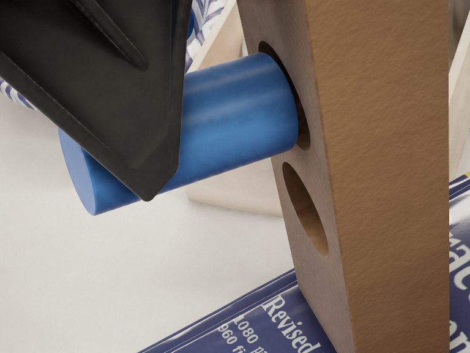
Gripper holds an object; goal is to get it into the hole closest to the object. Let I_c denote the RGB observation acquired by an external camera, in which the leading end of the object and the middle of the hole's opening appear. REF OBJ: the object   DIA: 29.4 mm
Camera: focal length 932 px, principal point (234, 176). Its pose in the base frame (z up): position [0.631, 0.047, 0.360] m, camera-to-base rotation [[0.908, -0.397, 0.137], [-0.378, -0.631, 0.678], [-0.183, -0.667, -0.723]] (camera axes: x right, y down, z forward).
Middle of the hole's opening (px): (283, 96)
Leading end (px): (273, 101)
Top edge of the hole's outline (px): (260, 41)
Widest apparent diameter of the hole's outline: 119 px
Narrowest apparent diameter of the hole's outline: 26 px
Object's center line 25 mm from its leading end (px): (194, 126)
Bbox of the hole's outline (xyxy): [258, 40, 310, 151]
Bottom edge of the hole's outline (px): (306, 151)
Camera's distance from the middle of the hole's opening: 26.9 cm
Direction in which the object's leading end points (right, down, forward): [0.89, -0.30, 0.33]
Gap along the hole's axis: 3.3 mm
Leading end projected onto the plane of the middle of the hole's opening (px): (284, 97)

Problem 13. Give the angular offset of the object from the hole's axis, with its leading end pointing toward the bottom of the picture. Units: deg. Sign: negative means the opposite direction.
5

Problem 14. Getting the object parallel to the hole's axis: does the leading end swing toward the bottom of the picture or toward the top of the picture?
Up

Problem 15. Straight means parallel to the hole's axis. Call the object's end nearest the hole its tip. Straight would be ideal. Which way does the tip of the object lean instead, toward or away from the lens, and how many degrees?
Away from the lens, 11°

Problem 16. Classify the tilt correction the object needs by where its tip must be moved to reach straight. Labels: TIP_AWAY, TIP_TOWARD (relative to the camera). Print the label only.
TIP_TOWARD

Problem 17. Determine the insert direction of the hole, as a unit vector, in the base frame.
[1.00, 0.00, 0.00]

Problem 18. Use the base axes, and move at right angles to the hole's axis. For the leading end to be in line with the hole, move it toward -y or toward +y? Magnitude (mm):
0.1 mm +y

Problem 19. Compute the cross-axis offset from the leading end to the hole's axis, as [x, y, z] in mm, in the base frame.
[0.0, 0.1, 0.3]

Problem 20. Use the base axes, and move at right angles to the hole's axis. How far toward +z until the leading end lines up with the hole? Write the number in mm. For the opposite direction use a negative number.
0.3

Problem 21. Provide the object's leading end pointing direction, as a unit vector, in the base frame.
[0.98, 0.08, -0.20]

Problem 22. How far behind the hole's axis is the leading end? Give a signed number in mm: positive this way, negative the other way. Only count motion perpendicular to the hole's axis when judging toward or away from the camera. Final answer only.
0.1
